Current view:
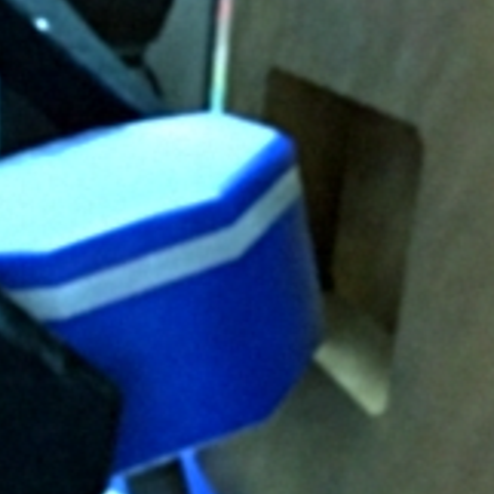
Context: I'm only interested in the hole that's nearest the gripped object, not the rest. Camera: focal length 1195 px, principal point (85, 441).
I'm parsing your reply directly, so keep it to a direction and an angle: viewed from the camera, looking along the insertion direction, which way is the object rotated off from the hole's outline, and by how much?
counterclockwise 2°
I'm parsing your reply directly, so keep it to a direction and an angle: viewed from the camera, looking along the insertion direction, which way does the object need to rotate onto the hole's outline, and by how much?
clockwise 2°
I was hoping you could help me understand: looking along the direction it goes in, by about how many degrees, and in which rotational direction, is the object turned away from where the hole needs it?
2° counterclockwise
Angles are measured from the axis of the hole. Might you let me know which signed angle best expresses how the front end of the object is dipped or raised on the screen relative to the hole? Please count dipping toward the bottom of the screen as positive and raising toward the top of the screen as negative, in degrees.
-18°
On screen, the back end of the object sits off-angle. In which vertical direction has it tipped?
Down
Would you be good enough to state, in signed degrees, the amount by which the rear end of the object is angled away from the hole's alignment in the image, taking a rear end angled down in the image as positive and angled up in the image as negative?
+18°
